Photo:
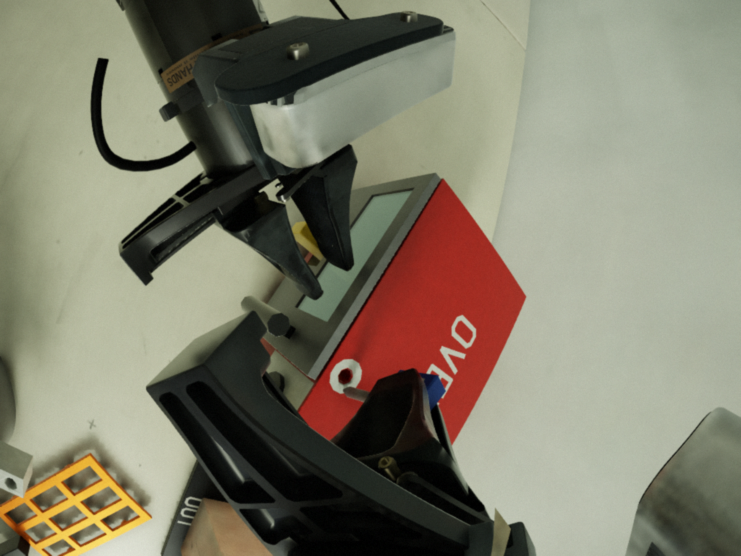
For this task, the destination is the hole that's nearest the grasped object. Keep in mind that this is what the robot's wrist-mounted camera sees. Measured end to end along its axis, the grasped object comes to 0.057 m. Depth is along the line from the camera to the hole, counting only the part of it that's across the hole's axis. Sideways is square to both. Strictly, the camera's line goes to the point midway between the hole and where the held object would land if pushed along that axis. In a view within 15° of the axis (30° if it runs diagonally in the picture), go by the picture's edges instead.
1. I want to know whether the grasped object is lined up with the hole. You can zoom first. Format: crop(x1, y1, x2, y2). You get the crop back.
crop(290, 340, 390, 440)
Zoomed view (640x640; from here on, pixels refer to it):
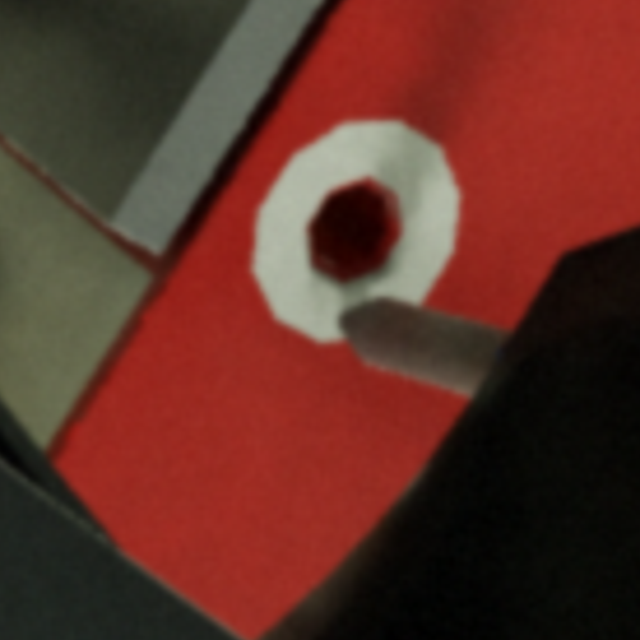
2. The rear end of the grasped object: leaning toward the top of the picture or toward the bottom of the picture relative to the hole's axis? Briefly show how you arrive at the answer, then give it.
Leading end at (346, 320)
10 mm back along its center line: (415, 341)
If it were straight, that would be at (407, 364)
The difference has a component of 23.3 px toward the top of the picture
At about 12.01 px/mm, that's 23.3 / 12.01 = 1.9 mm
Its rear end leans asin(1.9 / 10) = 11° that way, so its leading end points toward the bottom of the picture
Answer: Up
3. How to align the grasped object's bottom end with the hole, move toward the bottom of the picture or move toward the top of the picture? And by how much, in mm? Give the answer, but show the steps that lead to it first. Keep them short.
Leading end at (346, 320), hole at (358, 232)
Gap along the axis ≈ 1.0 mm
Pushed straight in, it lands at (340, 316)
Its miss has a component of 79.7 px toward the bottom of the picture
Scale that way ≈ 11.51 px/mm
Offset = 79.7 / 11.51 = 6.9 mm
Answer: Up, 6.9 mm
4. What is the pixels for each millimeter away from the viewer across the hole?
9.3
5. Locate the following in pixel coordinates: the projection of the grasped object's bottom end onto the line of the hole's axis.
(365, 236)
